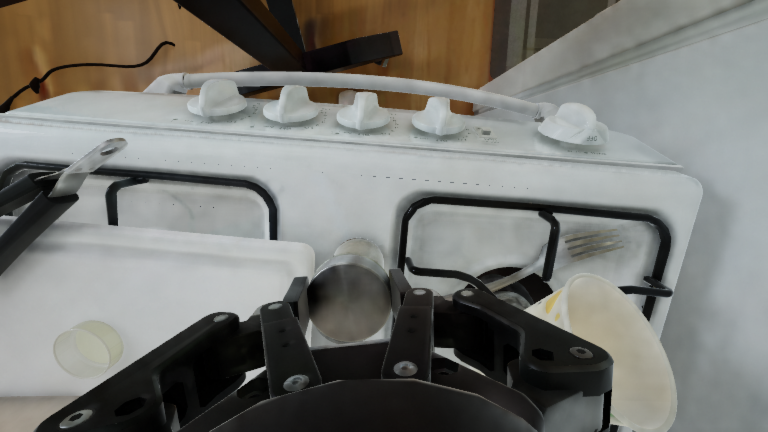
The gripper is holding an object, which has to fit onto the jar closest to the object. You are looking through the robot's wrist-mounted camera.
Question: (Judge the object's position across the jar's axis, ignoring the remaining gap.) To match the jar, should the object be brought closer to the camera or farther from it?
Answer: Farther
